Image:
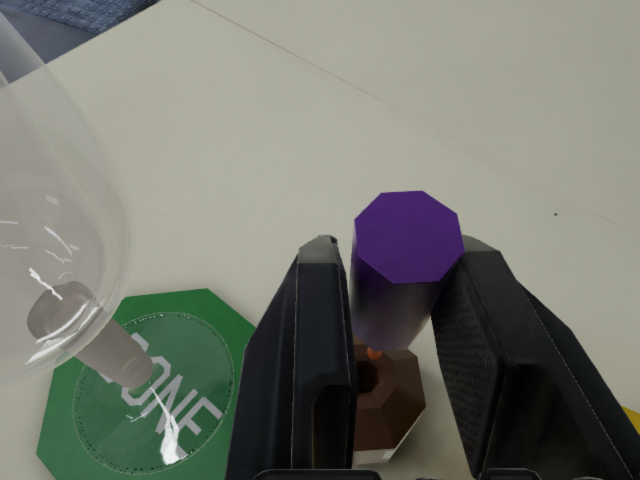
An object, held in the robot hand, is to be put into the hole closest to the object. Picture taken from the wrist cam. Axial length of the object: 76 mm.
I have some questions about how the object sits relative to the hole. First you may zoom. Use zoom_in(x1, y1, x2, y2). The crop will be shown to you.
zoom_in(310, 310, 430, 430)
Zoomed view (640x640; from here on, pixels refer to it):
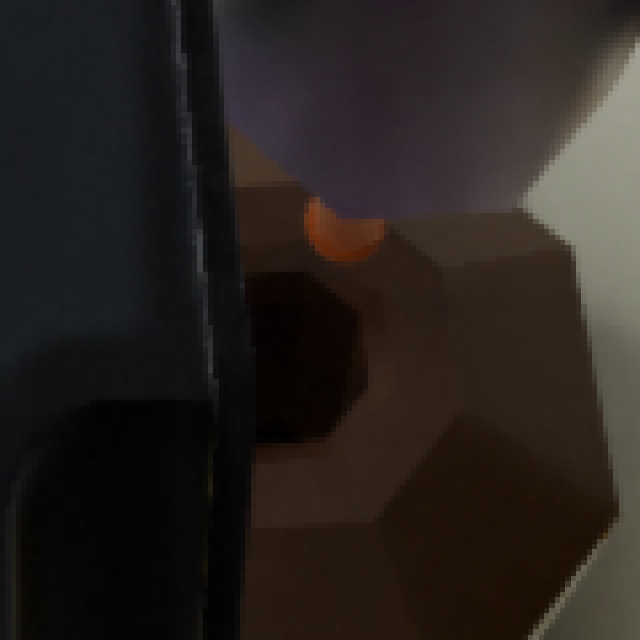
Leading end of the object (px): (342,233)
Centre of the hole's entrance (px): (281,349)
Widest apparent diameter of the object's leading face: 75 px
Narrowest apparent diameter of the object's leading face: 71 px
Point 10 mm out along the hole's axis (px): (287,300)
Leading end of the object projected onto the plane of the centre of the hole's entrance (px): (326,323)
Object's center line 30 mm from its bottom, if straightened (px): (378,27)
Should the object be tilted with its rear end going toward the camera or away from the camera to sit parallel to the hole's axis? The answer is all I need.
Away
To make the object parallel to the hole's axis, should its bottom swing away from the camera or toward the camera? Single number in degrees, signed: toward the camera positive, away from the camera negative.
+4
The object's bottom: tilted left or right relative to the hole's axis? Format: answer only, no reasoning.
Left
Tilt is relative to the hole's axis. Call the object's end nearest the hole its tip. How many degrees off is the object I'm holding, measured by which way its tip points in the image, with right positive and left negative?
-2°
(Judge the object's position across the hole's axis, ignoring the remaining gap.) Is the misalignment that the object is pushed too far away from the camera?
Yes
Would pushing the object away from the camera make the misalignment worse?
Yes
